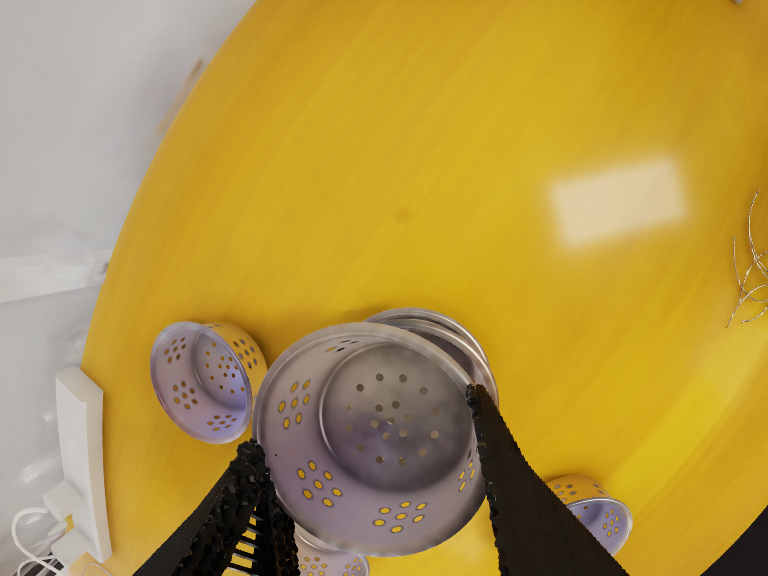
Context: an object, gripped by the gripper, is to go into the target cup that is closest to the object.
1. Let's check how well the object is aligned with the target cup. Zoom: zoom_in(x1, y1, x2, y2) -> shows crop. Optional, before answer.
zoom_in(250, 226, 600, 576)
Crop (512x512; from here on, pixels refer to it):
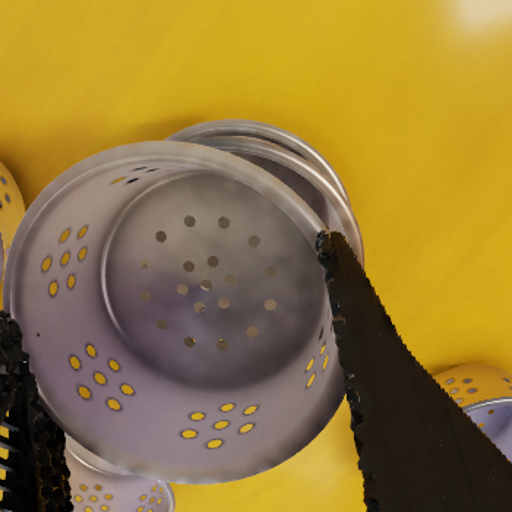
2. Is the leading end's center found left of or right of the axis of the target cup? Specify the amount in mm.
4 mm left
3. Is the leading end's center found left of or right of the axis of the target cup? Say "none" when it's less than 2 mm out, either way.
left
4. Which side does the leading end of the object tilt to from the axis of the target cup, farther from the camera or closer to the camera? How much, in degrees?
11 degrees farther
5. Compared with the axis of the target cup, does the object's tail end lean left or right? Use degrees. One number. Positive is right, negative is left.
-8
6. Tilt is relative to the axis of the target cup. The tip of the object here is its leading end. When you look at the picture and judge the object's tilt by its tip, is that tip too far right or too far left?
The tip is too far right.
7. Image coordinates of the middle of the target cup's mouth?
(226, 272)
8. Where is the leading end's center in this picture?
(206, 284)
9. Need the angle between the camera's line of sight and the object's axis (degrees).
21
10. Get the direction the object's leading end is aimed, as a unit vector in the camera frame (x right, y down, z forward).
[0.26, 0.08, 0.96]
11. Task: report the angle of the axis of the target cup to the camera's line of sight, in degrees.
27
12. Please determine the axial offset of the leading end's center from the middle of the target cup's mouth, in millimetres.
9
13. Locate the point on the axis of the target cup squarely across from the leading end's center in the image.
(222, 287)
